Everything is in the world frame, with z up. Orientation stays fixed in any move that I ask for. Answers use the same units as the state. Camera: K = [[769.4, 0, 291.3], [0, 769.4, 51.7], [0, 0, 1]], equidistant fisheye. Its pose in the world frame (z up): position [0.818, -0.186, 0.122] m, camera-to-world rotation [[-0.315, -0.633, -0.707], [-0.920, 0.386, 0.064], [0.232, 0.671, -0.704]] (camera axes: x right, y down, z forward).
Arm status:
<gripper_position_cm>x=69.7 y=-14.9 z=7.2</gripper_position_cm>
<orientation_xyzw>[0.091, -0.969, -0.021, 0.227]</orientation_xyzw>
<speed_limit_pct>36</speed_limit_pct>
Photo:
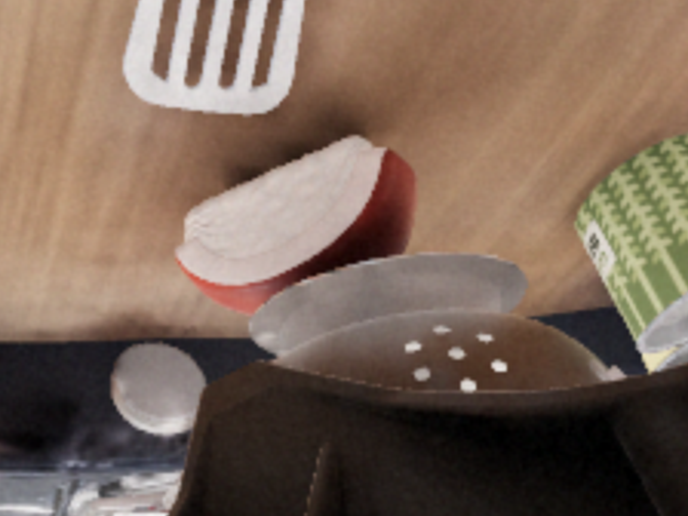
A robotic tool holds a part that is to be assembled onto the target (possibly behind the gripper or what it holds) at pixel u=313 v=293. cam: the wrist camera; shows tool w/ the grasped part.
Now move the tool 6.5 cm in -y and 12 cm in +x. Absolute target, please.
x=81.7 y=-21.4 z=7.2
